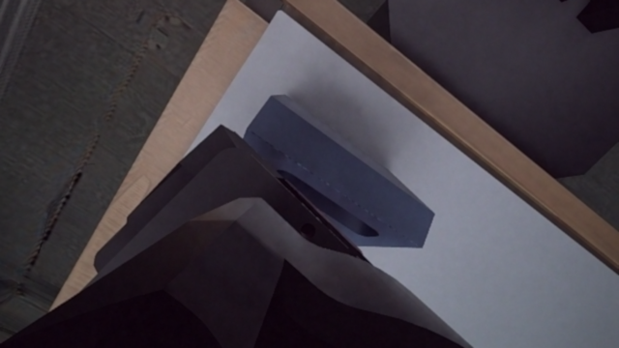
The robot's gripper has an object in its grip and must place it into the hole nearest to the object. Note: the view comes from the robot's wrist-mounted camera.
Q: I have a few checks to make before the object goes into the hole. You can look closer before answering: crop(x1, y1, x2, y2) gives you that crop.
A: crop(200, 100, 400, 300)
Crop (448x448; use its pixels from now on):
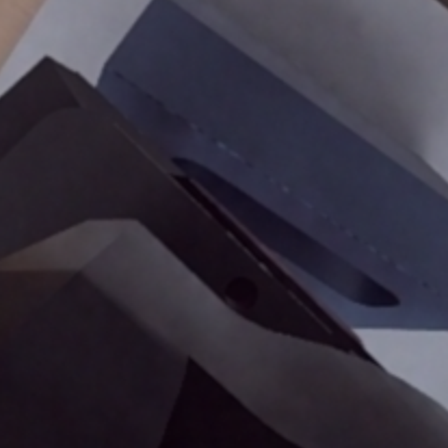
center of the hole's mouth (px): [280, 237]
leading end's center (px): [267, 262]
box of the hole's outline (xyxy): [163, 157, 400, 307]
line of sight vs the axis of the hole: 72°
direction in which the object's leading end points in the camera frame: [0.59, -0.66, 0.46]
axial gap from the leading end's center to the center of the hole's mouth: 8.5 mm
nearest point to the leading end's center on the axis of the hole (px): [266, 262]
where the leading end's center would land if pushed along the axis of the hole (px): [281, 237]
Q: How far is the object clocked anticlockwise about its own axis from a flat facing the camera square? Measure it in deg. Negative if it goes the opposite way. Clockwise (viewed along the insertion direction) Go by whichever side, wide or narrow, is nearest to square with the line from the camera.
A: -12
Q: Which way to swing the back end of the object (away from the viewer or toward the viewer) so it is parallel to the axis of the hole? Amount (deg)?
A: away, 8°
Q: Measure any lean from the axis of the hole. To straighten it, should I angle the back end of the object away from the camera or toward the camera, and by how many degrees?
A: Away from the camera, 8 degrees
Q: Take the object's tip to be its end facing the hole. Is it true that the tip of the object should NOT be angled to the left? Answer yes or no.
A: no
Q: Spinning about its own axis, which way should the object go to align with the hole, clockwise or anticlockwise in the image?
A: It should go clockwise.
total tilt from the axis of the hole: 12°
